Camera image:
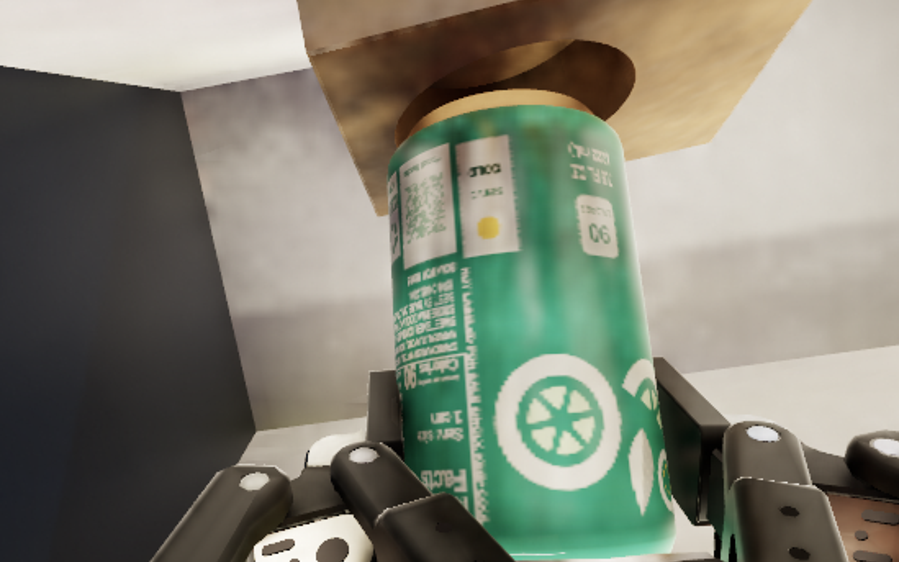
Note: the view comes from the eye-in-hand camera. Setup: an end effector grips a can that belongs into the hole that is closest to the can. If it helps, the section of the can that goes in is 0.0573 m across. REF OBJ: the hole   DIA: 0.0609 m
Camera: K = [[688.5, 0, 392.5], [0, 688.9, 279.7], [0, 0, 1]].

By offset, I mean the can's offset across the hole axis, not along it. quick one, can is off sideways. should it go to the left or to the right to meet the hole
to the right
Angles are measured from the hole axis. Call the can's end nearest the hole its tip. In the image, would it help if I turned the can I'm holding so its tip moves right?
No
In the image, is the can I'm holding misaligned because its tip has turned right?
Yes
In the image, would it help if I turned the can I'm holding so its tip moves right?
No
